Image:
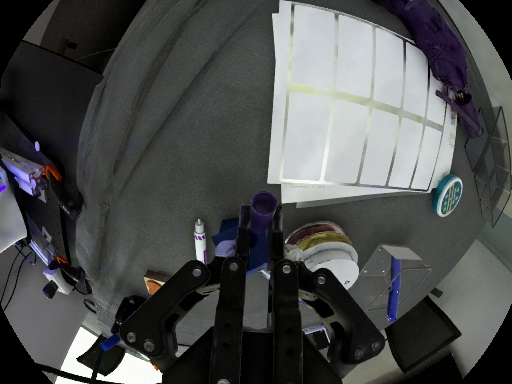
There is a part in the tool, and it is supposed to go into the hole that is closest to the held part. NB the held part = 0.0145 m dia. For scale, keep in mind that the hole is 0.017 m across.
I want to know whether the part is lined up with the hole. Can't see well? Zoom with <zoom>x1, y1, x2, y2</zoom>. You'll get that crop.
<zoom>200, 140, 320, 260</zoom>
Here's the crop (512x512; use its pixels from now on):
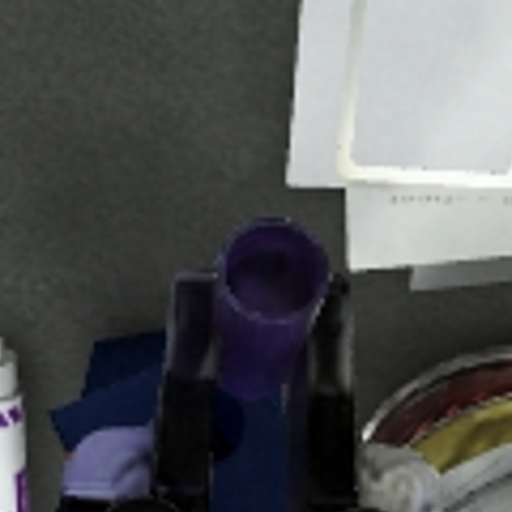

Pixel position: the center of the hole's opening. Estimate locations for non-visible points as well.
[203, 423]

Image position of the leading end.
[251, 359]

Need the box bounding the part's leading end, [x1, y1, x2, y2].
[209, 320, 292, 400]

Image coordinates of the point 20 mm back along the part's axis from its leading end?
[259, 327]

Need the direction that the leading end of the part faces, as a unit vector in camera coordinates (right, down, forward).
[-0.05, 0.40, 0.91]

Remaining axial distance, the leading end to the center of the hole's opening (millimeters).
Hard to tell from this far: roughly 17 to 35 mm. A closer look would settle it.

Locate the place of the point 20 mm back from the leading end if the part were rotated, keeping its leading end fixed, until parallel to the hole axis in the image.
[266, 310]

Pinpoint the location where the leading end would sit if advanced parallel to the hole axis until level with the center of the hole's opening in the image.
[235, 410]

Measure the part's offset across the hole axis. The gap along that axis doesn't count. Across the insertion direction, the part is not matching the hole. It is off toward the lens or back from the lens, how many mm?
Back from the lens, 4.6 mm.

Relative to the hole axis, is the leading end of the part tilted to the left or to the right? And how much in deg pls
Right, 1 degree

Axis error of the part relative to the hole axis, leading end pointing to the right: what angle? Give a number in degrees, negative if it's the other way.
1

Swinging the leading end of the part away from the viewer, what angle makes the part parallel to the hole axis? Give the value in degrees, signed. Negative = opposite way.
-8

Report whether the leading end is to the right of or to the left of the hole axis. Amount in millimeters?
Right, 5.4 mm

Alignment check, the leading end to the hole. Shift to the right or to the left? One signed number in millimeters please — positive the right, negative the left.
-5.4
